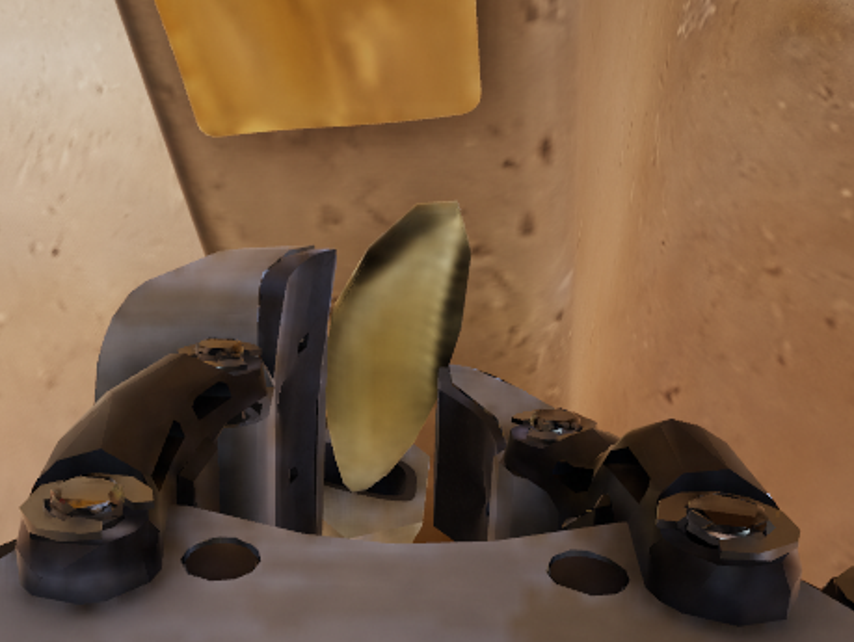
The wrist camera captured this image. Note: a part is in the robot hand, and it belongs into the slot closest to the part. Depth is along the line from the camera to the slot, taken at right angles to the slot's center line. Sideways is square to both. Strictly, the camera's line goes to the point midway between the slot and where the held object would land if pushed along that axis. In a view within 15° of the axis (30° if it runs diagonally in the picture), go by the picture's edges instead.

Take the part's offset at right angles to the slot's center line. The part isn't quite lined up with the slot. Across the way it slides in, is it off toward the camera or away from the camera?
toward
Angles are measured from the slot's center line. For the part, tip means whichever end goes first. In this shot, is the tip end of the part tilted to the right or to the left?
It's tilted to the right.
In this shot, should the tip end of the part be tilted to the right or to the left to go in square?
It should be tilted to the left.
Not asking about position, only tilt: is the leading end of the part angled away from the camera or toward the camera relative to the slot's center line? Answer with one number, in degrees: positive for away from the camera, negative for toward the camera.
-5
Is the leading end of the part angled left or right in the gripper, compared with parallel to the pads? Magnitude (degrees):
Left, 10°
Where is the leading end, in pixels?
(354, 489)
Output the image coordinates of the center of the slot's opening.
(358, 470)
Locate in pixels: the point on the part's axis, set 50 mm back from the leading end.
(421, 256)
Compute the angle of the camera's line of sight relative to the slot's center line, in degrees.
36°
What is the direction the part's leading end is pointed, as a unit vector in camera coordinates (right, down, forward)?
[-0.16, 0.71, 0.69]
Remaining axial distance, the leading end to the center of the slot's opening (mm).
1.6 mm
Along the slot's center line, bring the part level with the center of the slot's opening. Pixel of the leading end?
(352, 494)
